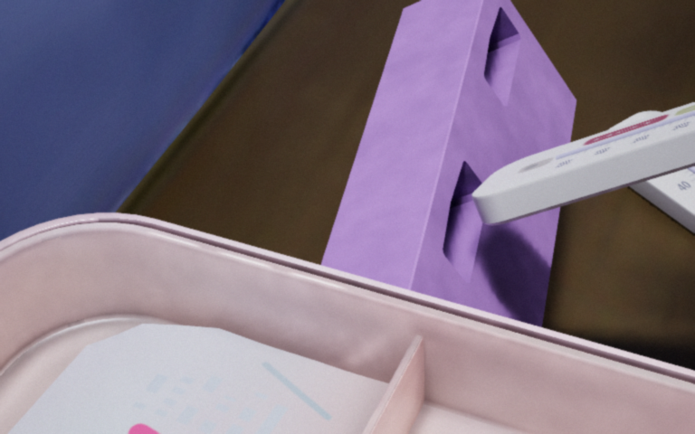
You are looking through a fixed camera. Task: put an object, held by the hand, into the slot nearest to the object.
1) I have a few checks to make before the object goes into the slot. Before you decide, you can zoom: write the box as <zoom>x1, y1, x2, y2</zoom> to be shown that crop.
<zoom>295, 0, 695, 400</zoom>
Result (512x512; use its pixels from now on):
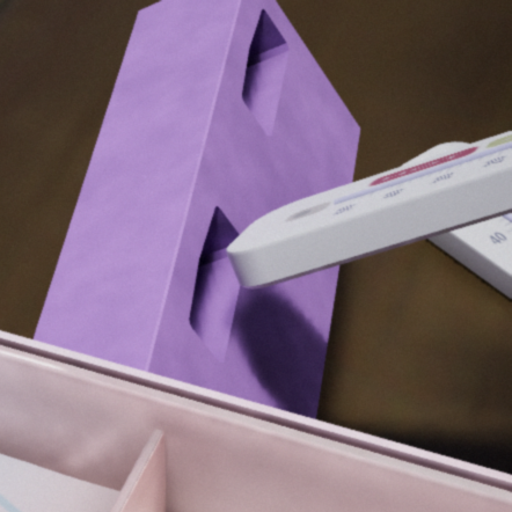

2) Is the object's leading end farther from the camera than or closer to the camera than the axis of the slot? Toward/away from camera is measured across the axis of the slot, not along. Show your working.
Leading end at (244, 254), slot at (218, 281)
Gap along the axis ≈ 8.2 mm
Pushed straight in, it lands at (210, 266)
Its miss has a component of 2.6 px closer to the camera
Scale that way ≈ 2.24 px/mm
Offset = 2.6 / 2.24 = 1.2 mm
Final answer: closer

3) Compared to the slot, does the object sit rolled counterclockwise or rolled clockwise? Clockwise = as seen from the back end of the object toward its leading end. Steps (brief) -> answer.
Across its leading end, its midline runs from (236, 235) to (253, 273)
Matched to the slot, that would run from (234, 239) to (255, 268)
So it's rolled about 24° clockwise
Final answer: clockwise

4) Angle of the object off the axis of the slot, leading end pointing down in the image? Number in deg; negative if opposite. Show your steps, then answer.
Leading end at (244, 254)
50 mm back along its center line: (479, 180)
If it were straight, that would be at (476, 174)
The difference has a component of 6.6 px down in the image
At about 5.4 px/mm, that's 6.6 / 5.4 = 1.2 mm
Its back end leans asin(1.2 / 50) = 1° that way, so its leading end points up in the image
Final answer: -1

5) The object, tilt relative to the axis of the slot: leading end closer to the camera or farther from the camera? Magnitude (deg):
1° closer

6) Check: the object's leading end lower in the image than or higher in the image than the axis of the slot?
higher

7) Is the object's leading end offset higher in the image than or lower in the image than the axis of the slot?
higher

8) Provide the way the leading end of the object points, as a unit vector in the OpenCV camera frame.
[-0.82, 0.27, 0.51]

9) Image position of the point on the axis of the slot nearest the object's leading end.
(252, 269)
